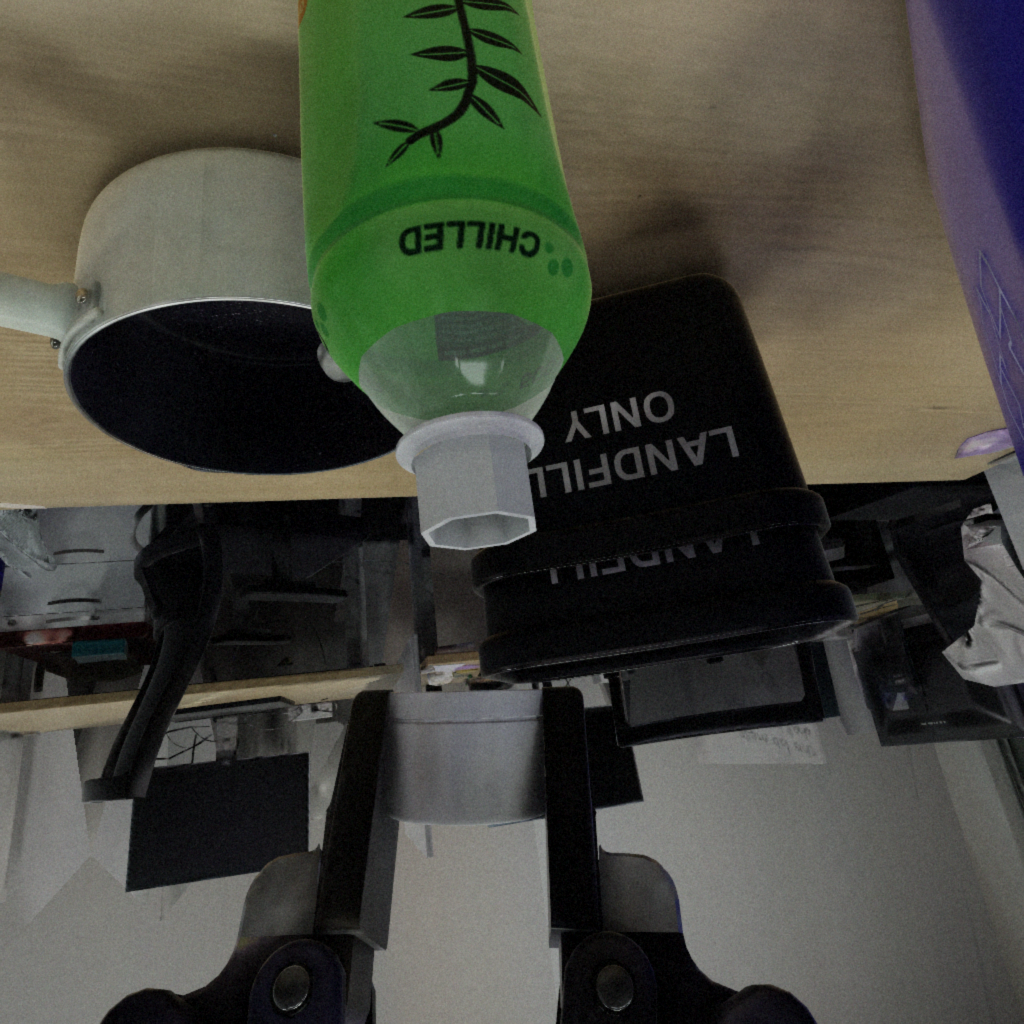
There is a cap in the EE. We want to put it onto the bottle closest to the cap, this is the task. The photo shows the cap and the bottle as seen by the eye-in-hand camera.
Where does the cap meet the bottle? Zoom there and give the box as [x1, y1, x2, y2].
[270, 500, 680, 910]
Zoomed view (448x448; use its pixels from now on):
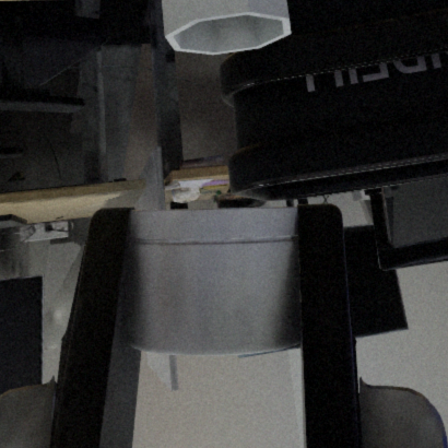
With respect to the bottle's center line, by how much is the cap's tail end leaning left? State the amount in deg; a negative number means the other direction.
6
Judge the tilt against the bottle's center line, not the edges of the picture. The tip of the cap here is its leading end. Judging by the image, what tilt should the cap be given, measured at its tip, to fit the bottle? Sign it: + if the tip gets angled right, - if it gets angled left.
-6°
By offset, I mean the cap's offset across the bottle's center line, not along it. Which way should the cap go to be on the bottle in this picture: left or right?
right
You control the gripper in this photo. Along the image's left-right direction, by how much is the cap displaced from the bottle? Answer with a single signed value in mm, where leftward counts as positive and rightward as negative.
+5.4 mm
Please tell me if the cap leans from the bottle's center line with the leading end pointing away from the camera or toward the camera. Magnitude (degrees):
Toward, 4 deg
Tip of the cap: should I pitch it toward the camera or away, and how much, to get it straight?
Away, 4°
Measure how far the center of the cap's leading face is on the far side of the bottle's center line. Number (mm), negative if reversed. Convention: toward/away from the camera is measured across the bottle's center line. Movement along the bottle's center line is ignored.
-2.6
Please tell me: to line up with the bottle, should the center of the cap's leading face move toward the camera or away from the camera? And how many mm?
Away, 2.6 mm
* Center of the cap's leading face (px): (218, 207)
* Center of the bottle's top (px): (229, 35)
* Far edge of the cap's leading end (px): (220, 208)
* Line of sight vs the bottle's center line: 72 deg
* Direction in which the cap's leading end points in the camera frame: [-0.02, -0.96, 0.27]
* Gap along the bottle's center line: 31.4 mm
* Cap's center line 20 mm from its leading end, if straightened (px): (231, 334)
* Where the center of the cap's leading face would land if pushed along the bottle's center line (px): (200, 34)
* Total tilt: 7 deg
